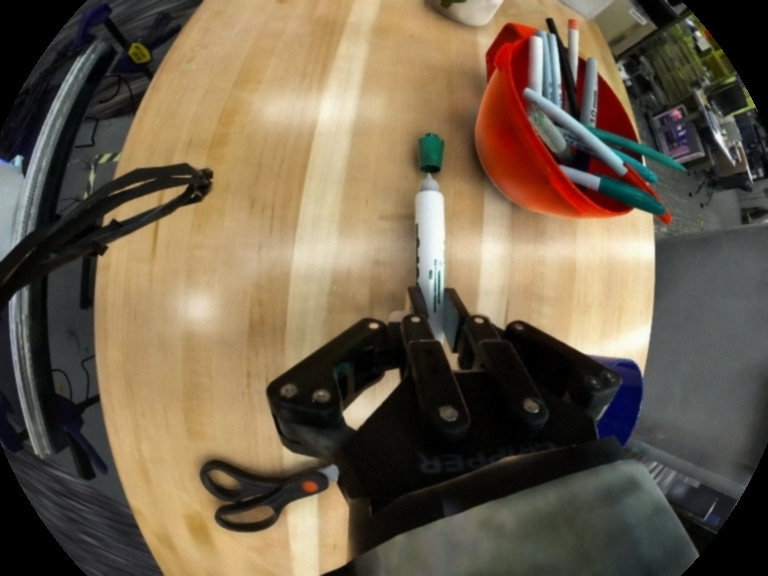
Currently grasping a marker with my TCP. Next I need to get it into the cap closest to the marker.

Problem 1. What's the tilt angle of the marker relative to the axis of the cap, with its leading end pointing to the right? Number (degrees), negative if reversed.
-3
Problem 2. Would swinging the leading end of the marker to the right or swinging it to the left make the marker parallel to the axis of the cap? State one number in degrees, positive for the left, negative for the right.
-3
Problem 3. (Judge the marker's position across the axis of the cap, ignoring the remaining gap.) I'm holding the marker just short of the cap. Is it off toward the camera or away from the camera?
It's off toward the camera.
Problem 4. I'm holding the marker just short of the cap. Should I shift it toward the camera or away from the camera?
I should shift it away from the camera.
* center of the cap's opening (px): (430, 169)
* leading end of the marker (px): (428, 173)
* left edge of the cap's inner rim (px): (420, 168)
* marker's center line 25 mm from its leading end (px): (429, 210)
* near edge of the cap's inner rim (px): (430, 164)
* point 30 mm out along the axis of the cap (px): (429, 209)
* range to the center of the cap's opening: 20.3 cm
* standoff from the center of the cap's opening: 10 mm
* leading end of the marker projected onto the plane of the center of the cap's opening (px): (429, 160)
